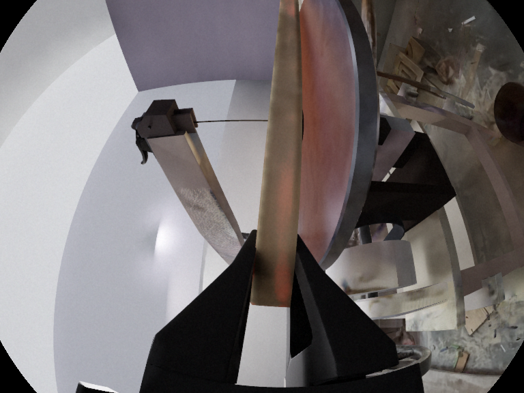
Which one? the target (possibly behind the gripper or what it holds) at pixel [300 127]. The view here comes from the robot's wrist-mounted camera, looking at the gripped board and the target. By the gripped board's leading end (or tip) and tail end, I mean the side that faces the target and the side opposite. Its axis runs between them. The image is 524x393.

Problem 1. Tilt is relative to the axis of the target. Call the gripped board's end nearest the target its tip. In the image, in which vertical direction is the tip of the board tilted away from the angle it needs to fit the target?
Down
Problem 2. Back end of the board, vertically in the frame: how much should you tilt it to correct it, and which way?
4°, down
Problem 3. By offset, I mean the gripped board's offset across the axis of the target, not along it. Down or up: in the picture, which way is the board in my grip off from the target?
down
